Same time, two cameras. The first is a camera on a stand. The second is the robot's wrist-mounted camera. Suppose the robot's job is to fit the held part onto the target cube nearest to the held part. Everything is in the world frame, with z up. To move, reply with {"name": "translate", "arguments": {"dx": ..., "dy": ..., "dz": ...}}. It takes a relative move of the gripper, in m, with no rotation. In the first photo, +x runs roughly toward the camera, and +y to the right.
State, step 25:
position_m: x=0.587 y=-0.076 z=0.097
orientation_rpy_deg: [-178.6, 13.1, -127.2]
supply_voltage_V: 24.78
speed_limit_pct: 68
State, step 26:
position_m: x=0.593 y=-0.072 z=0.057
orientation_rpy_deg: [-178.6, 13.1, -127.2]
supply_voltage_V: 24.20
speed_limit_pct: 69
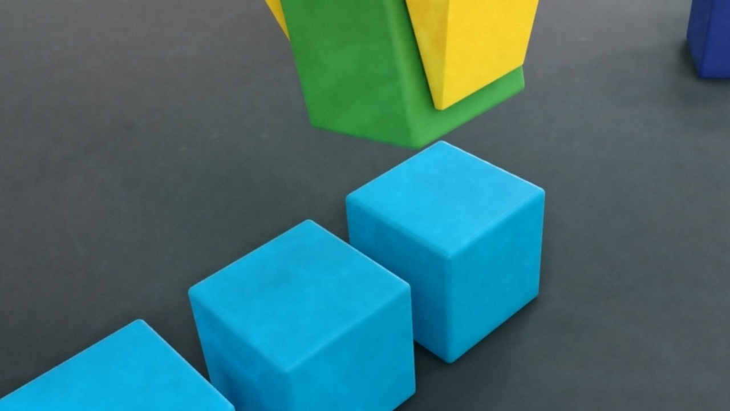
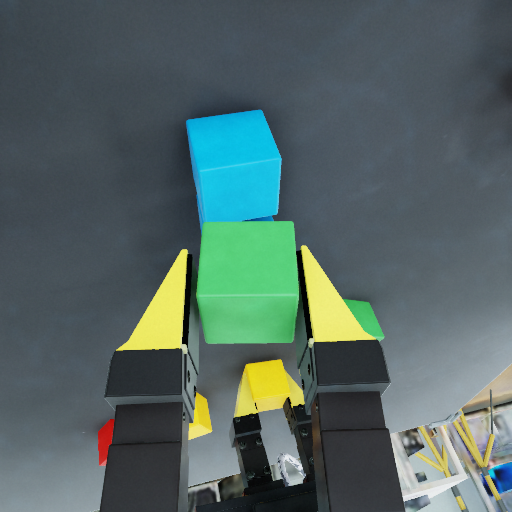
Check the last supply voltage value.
24.20 V

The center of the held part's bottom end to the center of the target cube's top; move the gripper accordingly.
{"name": "translate", "arguments": {"dx": -0.003, "dy": 0.005, "dz": -0.021}}

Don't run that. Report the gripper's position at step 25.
x=0.587 y=-0.076 z=0.097
